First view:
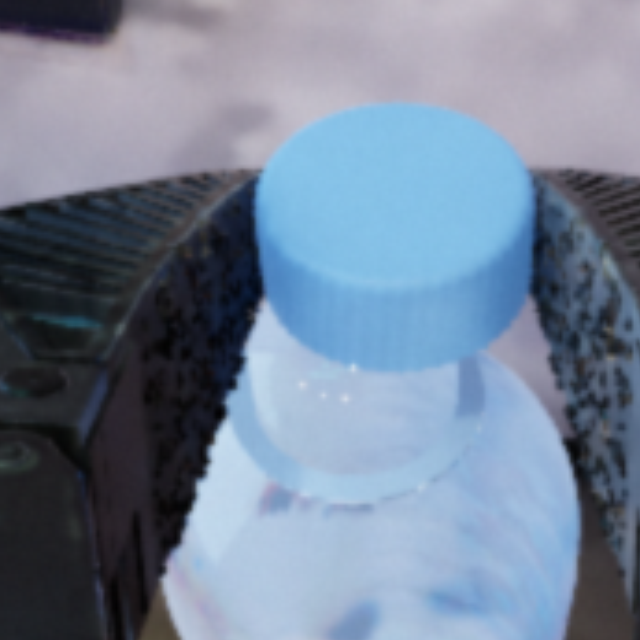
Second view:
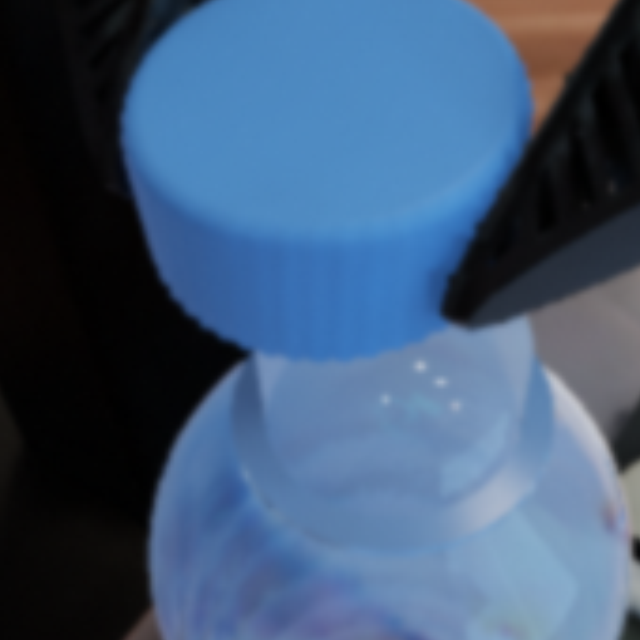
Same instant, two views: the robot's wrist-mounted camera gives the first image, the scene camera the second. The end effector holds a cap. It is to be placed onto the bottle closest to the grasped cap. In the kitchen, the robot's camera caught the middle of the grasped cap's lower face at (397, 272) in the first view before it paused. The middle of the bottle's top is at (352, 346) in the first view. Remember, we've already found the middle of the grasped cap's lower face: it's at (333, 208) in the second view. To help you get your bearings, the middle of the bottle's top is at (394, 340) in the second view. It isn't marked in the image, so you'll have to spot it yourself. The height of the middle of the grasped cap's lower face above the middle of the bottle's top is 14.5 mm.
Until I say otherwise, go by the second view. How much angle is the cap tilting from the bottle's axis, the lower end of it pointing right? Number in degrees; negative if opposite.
2

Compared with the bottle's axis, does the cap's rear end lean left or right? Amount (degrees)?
Left, 2°
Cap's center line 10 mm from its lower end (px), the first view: (394, 211)
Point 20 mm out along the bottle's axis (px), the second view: (398, 180)
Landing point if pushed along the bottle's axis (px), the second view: (337, 319)
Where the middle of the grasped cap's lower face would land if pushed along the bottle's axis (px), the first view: (400, 345)

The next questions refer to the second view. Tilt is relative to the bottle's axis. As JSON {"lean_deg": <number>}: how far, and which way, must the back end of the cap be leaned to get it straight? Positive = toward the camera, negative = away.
{"lean_deg": -4}
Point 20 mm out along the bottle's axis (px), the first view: (344, 243)

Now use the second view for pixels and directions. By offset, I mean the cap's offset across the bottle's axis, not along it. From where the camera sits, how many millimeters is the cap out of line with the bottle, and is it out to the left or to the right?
5 mm, to the left

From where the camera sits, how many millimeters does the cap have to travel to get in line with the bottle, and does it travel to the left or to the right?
5 mm, to the right
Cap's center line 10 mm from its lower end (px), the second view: (327, 121)
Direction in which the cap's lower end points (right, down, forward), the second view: [-0.06, 0.45, 0.89]

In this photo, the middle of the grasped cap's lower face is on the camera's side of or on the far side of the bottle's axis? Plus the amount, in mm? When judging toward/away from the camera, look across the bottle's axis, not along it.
Far side, 3 mm

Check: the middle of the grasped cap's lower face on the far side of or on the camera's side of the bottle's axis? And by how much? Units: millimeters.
Far side, 3 mm

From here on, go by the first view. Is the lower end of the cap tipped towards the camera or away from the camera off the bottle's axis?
Towards

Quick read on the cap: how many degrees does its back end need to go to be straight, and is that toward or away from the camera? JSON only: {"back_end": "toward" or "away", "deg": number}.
{"back_end": "toward", "deg": 4}
